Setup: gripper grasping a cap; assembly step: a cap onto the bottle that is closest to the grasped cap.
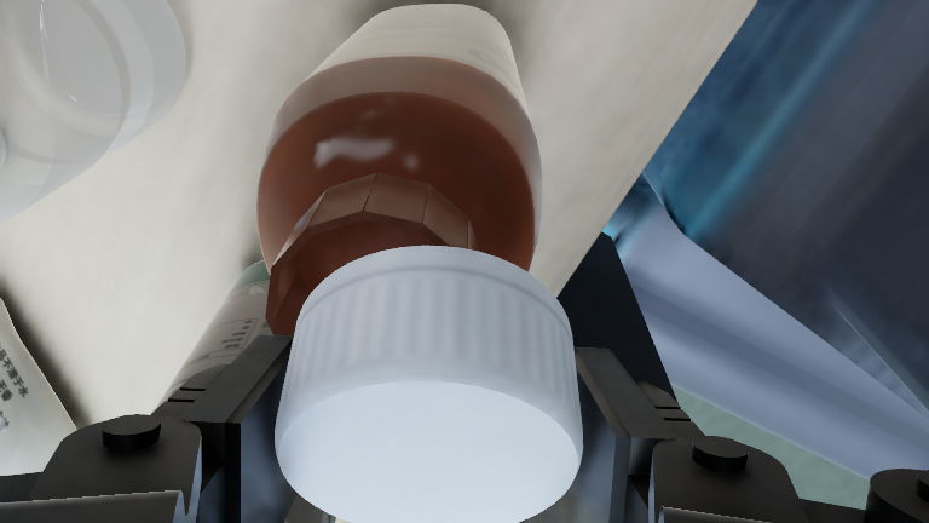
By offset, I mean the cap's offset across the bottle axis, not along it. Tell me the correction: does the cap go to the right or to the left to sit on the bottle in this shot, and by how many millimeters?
To the left, 9.4 millimeters
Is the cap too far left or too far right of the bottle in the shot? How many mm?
Right, 9.4 mm
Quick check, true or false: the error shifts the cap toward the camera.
True
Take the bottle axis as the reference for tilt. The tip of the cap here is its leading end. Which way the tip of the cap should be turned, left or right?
It should be turned to the right.
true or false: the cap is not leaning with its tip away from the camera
true
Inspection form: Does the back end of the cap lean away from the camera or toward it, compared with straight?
The back end leans 20° away from the camera.
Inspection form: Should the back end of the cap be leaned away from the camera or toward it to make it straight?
The back end should be leaned 20° toward the camera.
